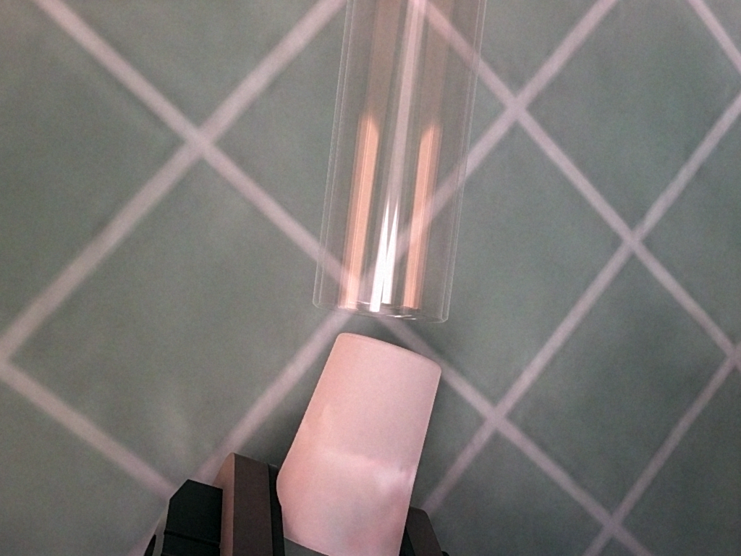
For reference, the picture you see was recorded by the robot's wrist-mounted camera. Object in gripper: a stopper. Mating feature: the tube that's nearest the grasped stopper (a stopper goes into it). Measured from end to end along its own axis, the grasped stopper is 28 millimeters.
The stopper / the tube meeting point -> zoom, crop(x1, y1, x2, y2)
crop(250, 216, 590, 556)
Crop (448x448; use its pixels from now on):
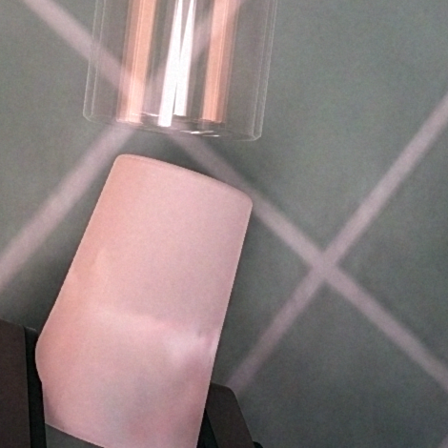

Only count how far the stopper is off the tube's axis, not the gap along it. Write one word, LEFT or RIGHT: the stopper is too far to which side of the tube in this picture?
RIGHT

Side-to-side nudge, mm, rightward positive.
-2.2 mm

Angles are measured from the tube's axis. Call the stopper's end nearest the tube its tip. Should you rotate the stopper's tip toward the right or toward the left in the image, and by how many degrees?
Toward the left, 12°

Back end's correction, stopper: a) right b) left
a

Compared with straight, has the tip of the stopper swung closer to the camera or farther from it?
farther

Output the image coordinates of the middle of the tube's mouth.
(171, 126)

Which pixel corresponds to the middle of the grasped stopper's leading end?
(185, 176)

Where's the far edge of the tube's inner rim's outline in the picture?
(173, 121)

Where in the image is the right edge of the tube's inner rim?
(253, 136)

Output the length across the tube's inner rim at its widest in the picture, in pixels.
163

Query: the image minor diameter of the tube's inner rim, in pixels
13

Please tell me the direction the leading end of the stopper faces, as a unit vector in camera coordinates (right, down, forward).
[0.32, -0.93, 0.20]

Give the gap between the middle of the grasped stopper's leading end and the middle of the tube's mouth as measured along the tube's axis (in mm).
5.2

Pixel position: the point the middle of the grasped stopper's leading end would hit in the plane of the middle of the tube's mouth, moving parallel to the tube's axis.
(191, 129)

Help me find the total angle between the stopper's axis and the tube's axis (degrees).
18
